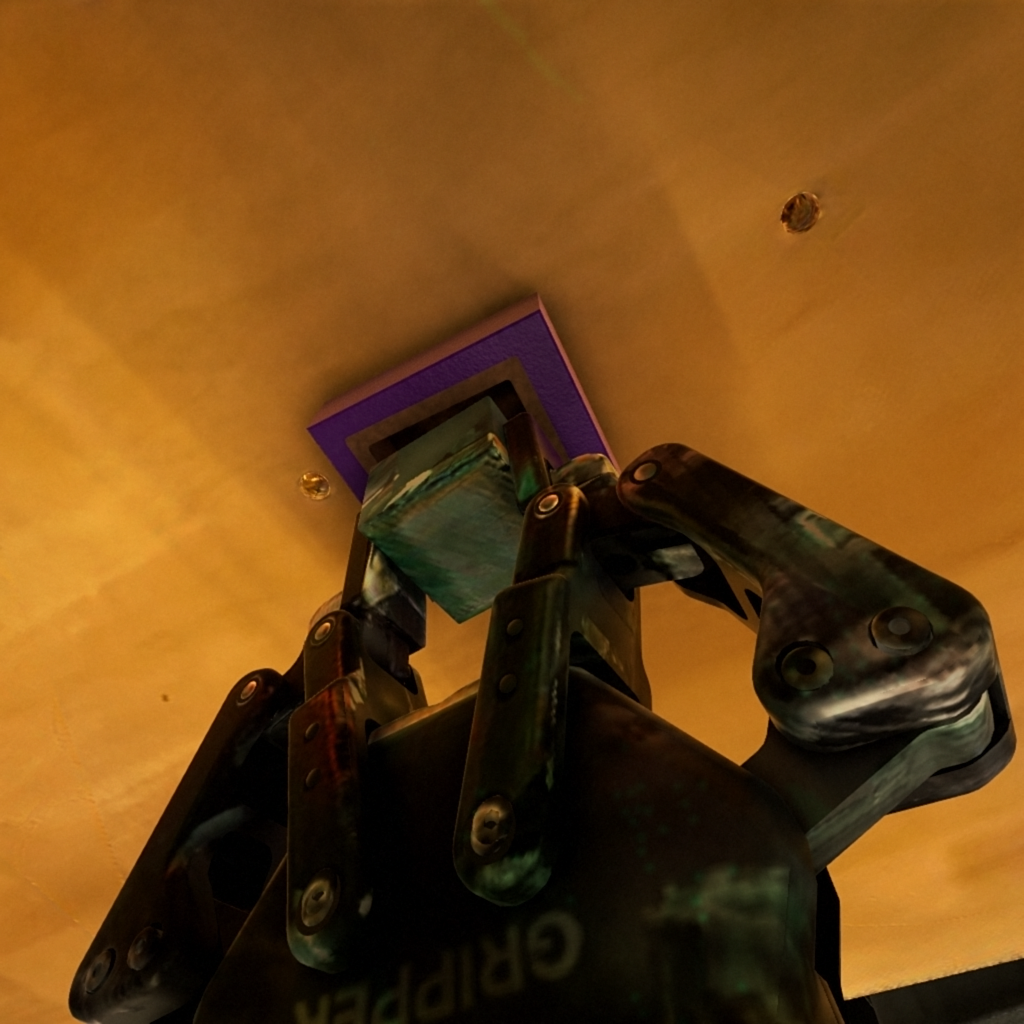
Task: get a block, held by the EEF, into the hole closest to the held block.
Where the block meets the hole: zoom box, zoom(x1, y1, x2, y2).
zoom(260, 300, 670, 710)
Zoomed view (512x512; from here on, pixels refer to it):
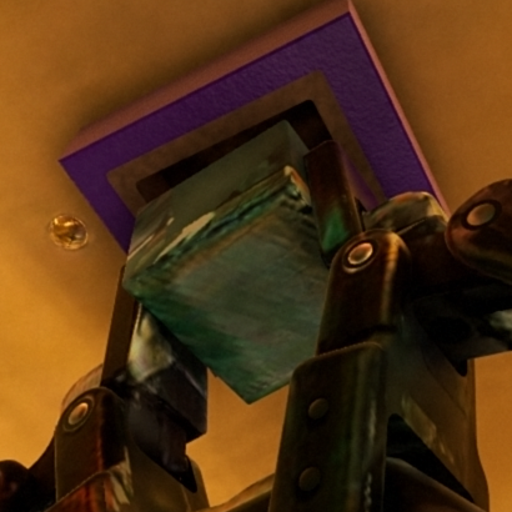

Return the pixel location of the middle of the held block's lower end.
(263, 229)

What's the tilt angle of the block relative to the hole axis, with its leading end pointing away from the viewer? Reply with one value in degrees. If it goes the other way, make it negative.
-4.5

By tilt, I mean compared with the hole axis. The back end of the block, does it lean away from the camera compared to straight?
Yes

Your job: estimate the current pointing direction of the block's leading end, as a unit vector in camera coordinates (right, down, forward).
[-0.09, -0.58, 0.81]

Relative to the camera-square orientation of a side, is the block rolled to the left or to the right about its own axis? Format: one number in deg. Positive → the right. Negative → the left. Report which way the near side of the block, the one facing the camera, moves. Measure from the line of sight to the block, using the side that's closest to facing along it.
-31.7

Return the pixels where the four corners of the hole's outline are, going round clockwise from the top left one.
(133, 183), (310, 96), (400, 268), (238, 336)

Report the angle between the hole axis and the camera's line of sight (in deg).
28.2°

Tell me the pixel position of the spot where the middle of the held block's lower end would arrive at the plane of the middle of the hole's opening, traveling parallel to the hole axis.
(264, 218)

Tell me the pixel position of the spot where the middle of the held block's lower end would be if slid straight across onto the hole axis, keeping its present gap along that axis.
(269, 237)

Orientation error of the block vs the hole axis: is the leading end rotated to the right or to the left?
left

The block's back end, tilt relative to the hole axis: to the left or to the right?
right

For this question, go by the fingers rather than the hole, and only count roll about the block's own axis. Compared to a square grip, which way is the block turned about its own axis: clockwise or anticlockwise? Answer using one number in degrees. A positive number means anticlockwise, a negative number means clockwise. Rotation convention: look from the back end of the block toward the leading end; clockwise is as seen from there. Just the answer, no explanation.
0.6

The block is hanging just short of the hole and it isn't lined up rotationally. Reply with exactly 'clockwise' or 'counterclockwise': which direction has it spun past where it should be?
counterclockwise

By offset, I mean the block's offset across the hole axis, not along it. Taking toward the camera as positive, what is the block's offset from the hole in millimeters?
2 mm

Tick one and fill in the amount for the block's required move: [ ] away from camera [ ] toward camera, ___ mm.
Away from camera, 2 mm

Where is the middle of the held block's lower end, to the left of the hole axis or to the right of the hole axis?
left

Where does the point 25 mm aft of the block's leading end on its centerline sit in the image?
(267, 299)
